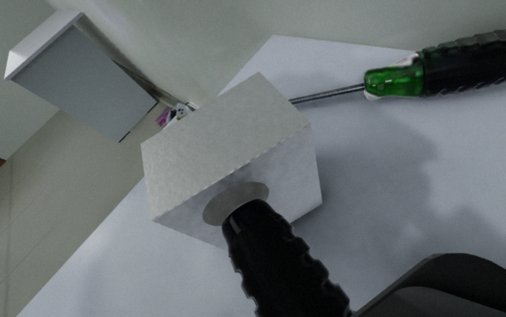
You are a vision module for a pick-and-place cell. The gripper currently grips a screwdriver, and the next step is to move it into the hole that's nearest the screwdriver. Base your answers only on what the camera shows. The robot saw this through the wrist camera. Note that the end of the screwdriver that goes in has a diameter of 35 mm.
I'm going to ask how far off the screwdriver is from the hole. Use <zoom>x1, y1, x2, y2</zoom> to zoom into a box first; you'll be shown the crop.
<zoom>100, 77, 340, 317</zoom>
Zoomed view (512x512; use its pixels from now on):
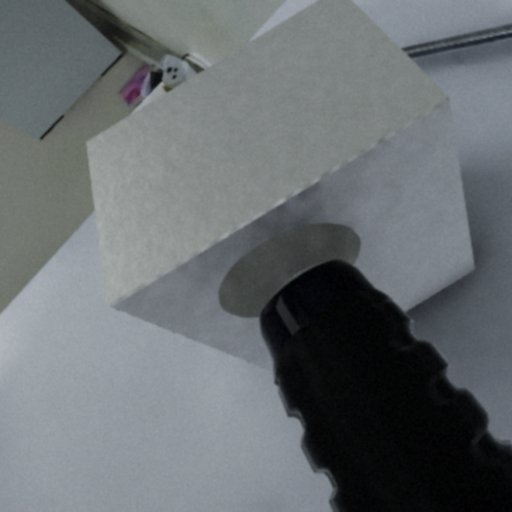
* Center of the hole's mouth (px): (293, 273)
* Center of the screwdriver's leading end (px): (299, 283)
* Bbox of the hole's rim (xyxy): [218, 223, 360, 317]
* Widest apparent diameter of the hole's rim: 154 px
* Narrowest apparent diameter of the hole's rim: 74 px
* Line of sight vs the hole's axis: 62°
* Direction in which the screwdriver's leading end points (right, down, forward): [-0.55, -0.68, 0.48]
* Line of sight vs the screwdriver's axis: 70°
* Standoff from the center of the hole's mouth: 0.005 m
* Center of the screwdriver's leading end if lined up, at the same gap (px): (300, 290)
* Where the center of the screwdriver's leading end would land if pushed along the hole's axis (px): (291, 267)

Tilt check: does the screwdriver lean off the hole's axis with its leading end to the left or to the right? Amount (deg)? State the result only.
Left, 8°

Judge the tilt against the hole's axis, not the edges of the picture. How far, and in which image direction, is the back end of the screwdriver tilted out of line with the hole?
8° to the right

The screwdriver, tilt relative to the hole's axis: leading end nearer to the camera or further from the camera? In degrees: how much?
Nearer, 7°

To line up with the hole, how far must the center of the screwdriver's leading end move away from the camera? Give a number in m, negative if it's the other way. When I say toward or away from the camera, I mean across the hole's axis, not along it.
0.004

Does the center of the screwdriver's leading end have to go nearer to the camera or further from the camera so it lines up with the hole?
Further
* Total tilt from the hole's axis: 11°
